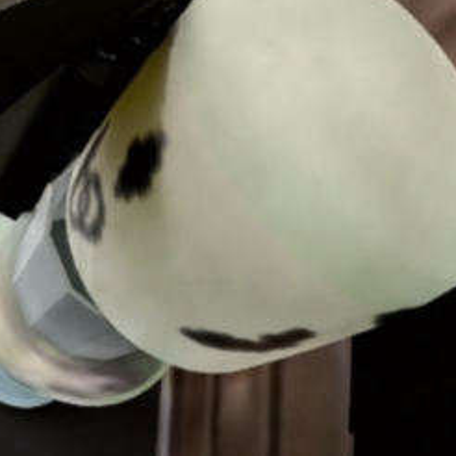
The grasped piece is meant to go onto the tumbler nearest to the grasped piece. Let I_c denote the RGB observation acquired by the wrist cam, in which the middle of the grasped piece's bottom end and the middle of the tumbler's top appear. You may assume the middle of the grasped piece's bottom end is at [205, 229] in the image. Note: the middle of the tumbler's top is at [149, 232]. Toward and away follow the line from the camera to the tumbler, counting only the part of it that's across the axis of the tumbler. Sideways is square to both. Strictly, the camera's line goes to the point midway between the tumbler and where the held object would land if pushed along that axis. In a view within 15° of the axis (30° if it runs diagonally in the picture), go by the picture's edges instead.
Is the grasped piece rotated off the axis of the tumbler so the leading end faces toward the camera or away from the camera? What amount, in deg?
0 degrees

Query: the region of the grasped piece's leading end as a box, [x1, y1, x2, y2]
[66, 111, 310, 372]

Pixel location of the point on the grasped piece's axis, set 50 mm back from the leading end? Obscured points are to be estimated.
[373, 101]

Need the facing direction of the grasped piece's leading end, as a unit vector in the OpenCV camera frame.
[-0.50, 0.48, 0.72]

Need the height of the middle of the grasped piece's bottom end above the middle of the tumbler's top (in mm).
23 mm

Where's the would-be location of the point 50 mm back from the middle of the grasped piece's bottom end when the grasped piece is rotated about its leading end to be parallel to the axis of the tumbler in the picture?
[374, 104]

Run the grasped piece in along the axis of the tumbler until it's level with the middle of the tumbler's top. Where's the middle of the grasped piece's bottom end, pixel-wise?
[160, 260]
